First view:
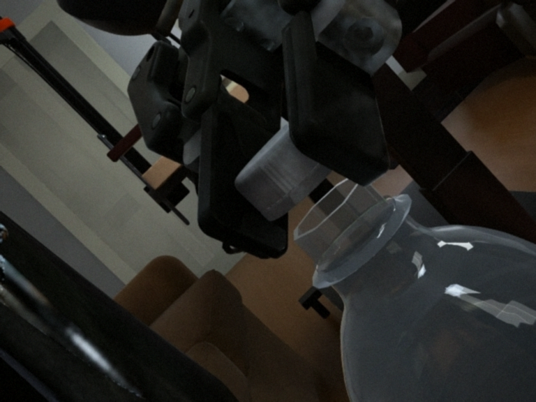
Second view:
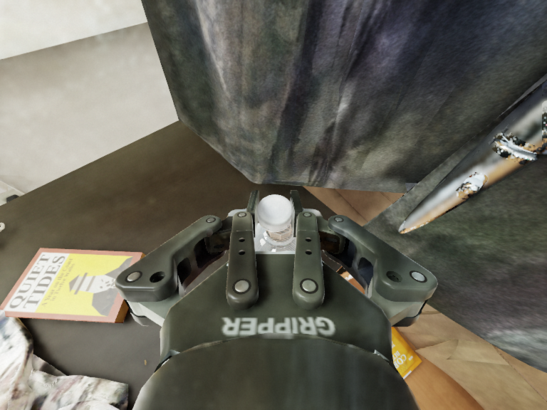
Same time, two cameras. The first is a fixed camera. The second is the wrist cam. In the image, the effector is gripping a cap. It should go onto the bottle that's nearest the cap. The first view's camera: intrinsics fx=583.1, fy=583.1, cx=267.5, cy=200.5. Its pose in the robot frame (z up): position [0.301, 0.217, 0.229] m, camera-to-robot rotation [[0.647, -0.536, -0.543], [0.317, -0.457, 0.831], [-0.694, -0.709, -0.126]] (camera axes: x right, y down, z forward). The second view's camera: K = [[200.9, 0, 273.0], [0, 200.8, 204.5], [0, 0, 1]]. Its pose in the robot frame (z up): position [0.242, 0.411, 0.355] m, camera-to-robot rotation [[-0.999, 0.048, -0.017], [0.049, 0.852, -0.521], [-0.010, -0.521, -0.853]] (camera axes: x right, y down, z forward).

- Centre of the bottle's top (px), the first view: [326, 205]
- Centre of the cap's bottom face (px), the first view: [312, 176]
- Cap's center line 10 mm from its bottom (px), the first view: [282, 145]
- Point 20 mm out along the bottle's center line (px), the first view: [268, 144]
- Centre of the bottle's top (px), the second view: [279, 223]
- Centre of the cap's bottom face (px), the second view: [274, 216]
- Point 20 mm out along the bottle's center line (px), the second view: [280, 211]
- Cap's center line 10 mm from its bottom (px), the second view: [275, 210]
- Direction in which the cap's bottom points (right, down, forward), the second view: [-0.01, 0.53, 0.85]
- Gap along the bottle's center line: 7.9 mm
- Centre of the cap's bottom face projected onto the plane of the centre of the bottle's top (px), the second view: [274, 220]
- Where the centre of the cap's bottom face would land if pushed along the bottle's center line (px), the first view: [336, 201]

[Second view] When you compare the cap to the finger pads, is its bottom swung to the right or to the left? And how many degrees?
1° left

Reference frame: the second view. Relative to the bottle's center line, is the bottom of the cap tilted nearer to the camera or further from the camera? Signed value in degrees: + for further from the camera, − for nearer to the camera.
-1

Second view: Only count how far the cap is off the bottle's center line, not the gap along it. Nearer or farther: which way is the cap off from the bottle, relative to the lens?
Farther
